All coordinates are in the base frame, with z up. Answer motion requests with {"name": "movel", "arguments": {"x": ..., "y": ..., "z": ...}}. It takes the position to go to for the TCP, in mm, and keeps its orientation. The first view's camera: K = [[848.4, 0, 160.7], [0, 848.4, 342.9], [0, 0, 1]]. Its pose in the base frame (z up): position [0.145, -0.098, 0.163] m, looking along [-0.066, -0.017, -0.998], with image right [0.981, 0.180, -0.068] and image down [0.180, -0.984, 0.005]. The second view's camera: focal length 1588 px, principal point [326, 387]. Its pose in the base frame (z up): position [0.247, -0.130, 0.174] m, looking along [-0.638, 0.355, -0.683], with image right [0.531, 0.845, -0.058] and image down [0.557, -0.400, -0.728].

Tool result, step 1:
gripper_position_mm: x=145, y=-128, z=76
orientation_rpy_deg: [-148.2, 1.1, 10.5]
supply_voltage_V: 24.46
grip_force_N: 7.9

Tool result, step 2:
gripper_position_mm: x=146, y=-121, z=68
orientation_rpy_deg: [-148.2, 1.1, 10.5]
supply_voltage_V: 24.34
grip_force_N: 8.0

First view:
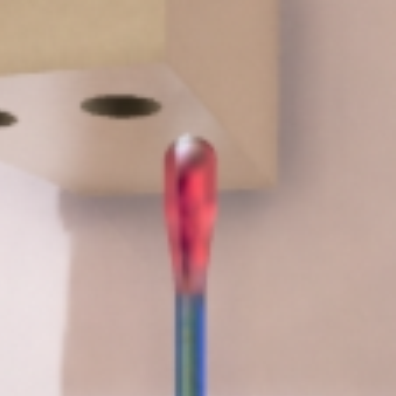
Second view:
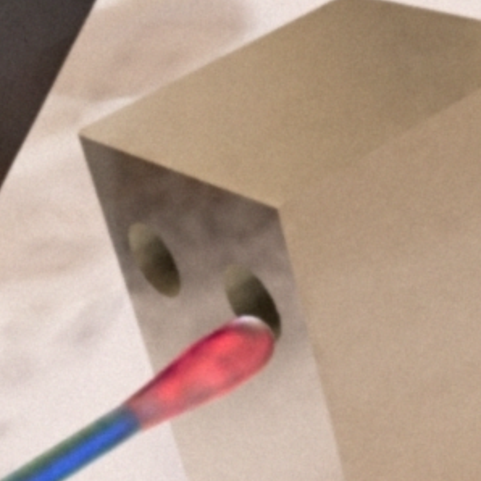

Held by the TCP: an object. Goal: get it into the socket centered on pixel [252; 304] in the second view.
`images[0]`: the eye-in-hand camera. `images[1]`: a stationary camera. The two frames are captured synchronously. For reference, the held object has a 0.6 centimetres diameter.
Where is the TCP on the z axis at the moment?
68
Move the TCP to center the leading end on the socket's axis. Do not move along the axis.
{"name": "movel", "arguments": {"x": 138, "y": -122, "z": 64}}
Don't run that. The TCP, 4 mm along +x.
{"name": "movel", "arguments": {"x": 150, "y": -121, "z": 68}}
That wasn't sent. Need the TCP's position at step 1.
x=145, y=-128, z=76
